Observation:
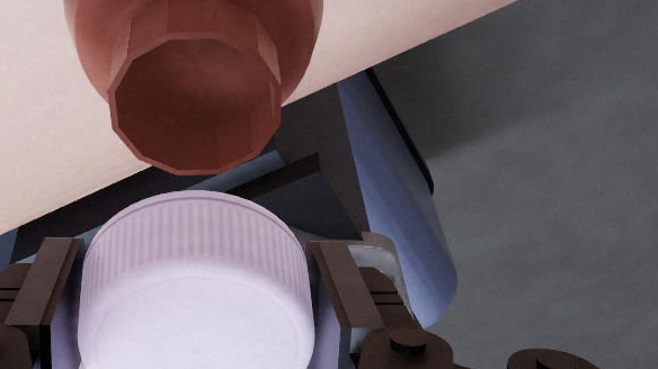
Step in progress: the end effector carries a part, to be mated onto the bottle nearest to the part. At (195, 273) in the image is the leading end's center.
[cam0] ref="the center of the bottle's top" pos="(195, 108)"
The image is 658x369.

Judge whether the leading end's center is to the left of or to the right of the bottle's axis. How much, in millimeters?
right, 0.3 mm

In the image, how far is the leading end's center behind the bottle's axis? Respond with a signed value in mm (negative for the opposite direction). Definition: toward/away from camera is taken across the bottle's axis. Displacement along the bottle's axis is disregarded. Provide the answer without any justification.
16.7

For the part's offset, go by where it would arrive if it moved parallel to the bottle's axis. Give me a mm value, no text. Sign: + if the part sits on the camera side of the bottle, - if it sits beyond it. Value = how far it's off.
-16.7

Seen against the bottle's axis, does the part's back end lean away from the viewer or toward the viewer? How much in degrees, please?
toward, 2.0°

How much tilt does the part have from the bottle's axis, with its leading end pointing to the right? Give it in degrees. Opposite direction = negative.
0.2

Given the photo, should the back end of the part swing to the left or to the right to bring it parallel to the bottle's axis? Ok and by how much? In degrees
right, 0.2°

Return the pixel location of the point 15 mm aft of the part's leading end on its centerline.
(194, 333)

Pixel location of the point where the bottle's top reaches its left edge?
(106, 107)

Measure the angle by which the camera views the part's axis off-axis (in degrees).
43.4°

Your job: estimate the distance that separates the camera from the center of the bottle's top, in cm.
17.4 cm

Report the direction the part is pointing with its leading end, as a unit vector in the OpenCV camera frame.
[-0.02, -0.59, 0.81]

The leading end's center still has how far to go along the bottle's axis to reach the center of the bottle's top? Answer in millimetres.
30.5 mm

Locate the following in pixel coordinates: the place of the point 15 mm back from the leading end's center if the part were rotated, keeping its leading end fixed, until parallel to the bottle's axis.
(195, 335)

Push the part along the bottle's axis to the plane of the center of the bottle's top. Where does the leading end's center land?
(196, 172)
